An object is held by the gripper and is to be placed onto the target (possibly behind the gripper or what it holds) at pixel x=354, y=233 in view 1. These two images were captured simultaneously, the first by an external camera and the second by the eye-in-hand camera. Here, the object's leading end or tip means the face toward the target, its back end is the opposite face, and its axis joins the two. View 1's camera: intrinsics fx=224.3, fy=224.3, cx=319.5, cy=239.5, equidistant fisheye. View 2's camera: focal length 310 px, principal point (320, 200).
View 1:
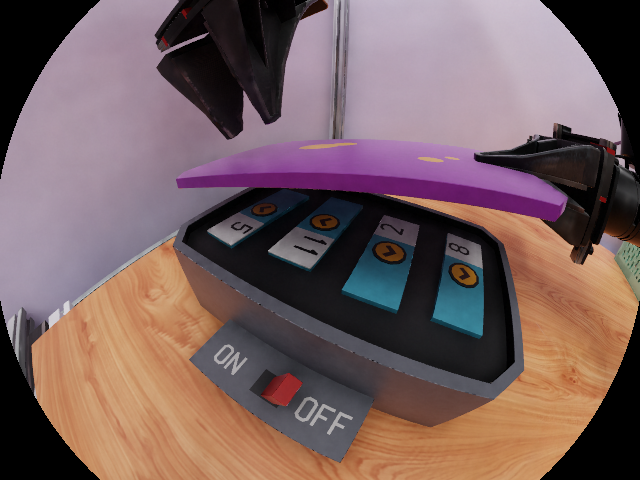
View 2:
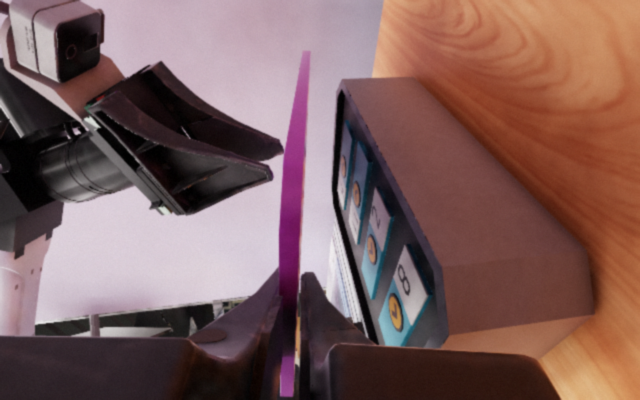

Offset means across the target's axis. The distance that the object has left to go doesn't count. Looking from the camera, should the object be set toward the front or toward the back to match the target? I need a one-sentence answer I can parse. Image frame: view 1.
It should be set toward the front.
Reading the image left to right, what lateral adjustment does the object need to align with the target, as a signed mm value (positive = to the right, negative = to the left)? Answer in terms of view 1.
+2.4 mm
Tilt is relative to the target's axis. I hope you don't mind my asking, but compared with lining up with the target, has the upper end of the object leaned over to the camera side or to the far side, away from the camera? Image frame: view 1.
Far side
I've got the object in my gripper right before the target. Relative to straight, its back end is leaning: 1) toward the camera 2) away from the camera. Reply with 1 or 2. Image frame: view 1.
2
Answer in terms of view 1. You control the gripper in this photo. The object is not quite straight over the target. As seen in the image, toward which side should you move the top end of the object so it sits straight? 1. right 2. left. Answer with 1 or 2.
1
